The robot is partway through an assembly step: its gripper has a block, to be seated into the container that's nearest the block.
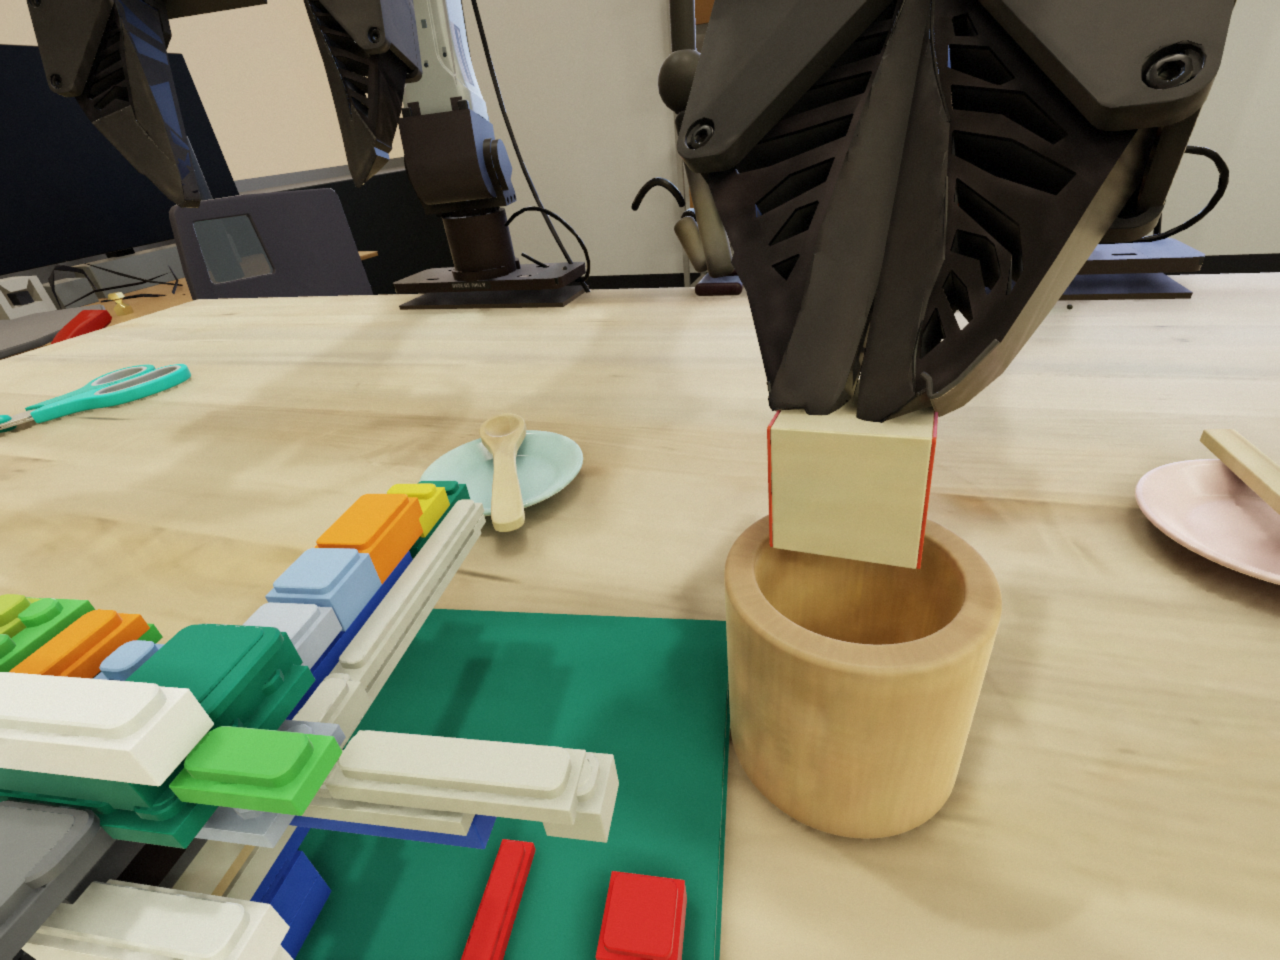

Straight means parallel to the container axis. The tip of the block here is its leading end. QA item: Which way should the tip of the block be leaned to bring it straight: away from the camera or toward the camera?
The tip should be leaned 2° away from the camera.
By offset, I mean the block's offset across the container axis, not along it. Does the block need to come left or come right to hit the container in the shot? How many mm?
Right, 2 mm
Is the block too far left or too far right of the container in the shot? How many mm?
Left, 2 mm
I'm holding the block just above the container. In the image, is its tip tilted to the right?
Yes
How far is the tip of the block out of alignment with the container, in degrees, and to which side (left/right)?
2 degrees, right
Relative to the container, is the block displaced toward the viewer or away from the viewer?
Away from the viewer
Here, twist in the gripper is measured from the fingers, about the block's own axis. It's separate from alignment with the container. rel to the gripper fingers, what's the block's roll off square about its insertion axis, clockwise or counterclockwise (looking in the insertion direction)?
counterclockwise
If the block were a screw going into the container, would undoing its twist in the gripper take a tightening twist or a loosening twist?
It would take a tightening twist of 10 degrees.
